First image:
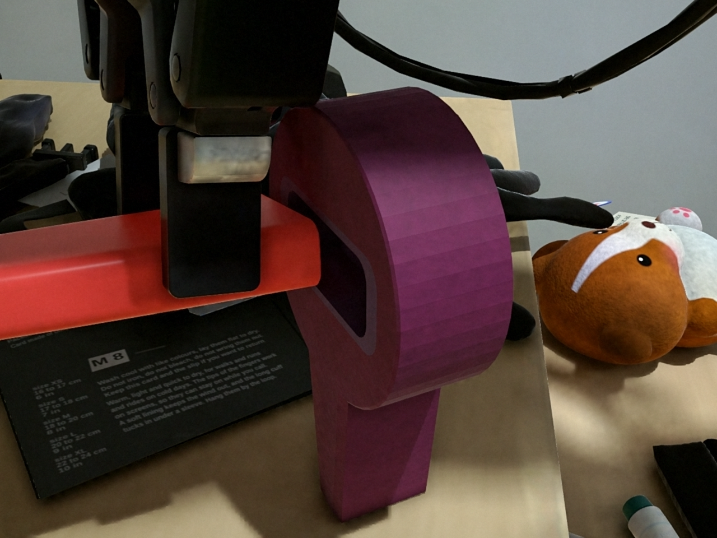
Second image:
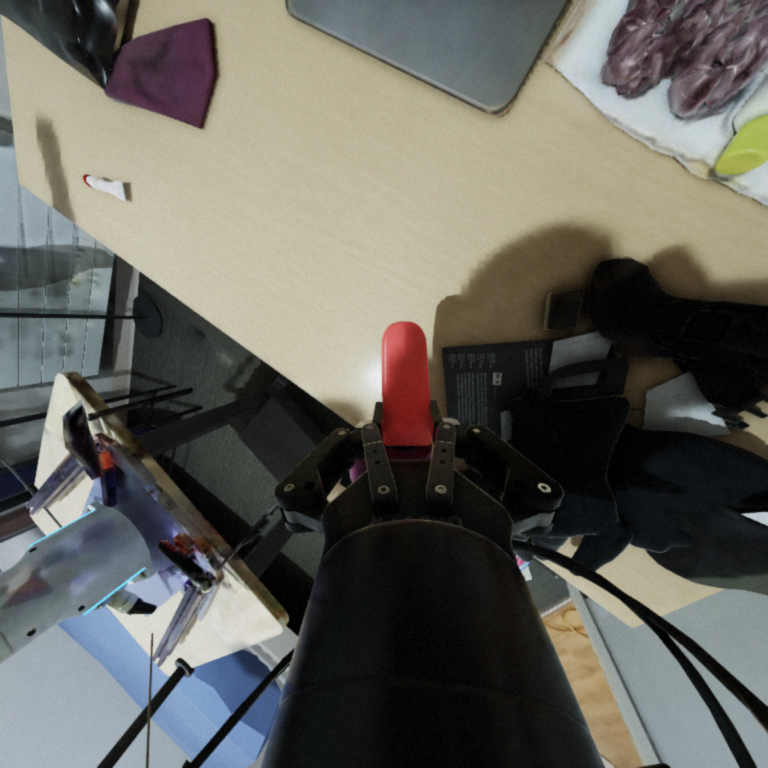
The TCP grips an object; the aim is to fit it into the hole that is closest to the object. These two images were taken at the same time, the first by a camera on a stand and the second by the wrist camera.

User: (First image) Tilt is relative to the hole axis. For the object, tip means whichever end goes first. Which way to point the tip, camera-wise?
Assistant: Toward the camera.
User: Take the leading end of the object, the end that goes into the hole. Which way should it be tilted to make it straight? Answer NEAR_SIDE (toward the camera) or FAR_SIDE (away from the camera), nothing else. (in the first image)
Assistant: NEAR_SIDE
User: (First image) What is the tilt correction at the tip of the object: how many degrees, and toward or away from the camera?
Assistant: 2.9° toward the camera
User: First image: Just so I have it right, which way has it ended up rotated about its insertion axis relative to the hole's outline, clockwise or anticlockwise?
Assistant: Anticlockwise
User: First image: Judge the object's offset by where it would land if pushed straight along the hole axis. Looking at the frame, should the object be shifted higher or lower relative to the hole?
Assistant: Lower
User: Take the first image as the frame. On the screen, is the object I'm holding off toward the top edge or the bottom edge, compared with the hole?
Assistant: top
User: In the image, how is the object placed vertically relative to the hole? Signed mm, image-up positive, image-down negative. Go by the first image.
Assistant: +8.1 mm
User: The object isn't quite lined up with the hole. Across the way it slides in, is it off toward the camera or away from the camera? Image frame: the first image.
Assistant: away
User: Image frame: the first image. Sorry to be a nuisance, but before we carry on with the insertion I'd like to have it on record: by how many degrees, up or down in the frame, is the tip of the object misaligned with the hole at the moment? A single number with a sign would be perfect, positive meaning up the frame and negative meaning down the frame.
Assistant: -3.7°
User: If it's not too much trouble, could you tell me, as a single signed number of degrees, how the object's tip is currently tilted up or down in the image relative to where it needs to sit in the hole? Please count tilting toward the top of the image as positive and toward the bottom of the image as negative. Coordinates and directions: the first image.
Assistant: -3.7°
